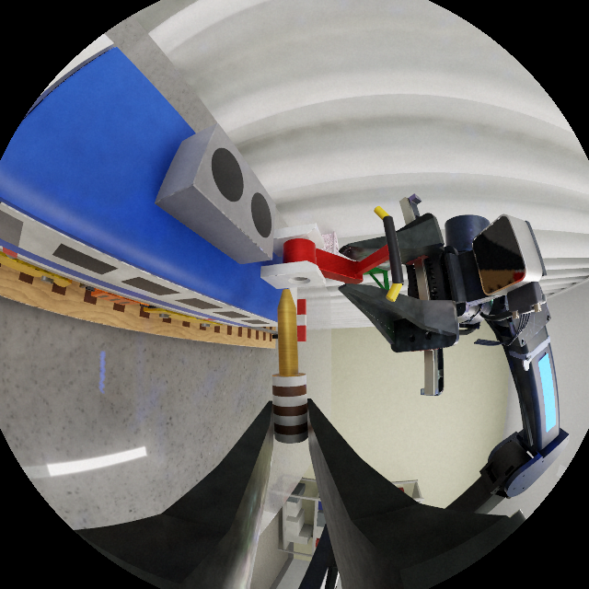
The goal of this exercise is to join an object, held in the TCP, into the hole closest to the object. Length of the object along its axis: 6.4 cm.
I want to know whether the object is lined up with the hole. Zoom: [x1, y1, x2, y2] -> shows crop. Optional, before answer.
[210, 220, 370, 380]
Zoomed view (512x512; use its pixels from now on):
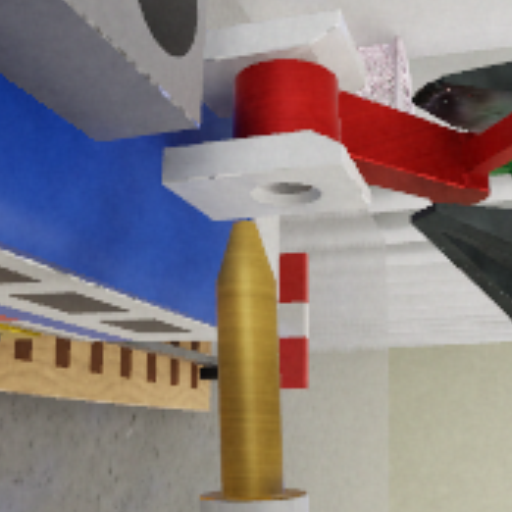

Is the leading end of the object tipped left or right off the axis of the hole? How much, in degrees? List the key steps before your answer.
Leading end at (244, 224)
30 mm back along its center line: (251, 451)
If it were straight, that would be at (235, 451)
The difference has a component of 16.0 px right
At about 7.86 px/mm, that's 16.0 / 7.86 = 2.0 mm
Its back end leans asin(2.0 / 30) = 4° that way, so its leading end points left
Answer: 4° left

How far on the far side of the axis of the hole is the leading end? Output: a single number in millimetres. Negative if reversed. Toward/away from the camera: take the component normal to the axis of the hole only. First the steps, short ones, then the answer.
Leading end at (244, 224), hole at (287, 193)
Gap along the axis ≈ 10.3 mm
Pushed straight in, it lands at (247, 152)
Its miss has a component of 39.6 px closer to the camera
Scale that way ≈ 2.26 px/mm
Offset = 39.6 / 2.26 = 17.5 mm
Answer: -17.5
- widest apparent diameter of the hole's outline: 62 px
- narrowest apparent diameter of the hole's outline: 19 px
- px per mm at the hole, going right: 6.2
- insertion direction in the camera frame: [0.03, -0.97, 0.25]
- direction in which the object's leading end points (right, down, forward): [-0.04, -0.97, 0.25]
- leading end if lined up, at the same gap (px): (285, 255)
